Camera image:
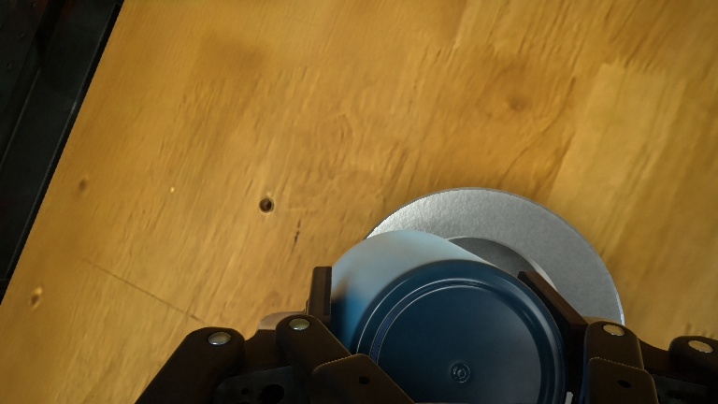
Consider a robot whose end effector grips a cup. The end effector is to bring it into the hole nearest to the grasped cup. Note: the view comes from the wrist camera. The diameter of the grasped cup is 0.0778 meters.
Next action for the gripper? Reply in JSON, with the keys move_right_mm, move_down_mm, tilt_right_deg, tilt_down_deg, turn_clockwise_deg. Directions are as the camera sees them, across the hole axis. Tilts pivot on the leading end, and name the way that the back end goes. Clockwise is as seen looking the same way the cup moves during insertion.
{"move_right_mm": 26.1, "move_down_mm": 3.3, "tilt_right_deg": -17, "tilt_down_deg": 1, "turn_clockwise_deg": 0}
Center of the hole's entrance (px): (470, 326)
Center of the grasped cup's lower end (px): (406, 322)
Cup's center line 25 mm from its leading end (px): (417, 332)
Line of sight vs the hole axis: 9°
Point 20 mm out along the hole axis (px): (470, 335)
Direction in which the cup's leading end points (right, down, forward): [-0.06, 0.11, 0.99]
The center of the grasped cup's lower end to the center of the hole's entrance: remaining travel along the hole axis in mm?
Hard to tell when looking along the axis: about 0 to 19 mm. A side view would help.
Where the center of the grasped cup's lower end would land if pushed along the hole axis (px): (410, 317)
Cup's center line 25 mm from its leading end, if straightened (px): (397, 333)
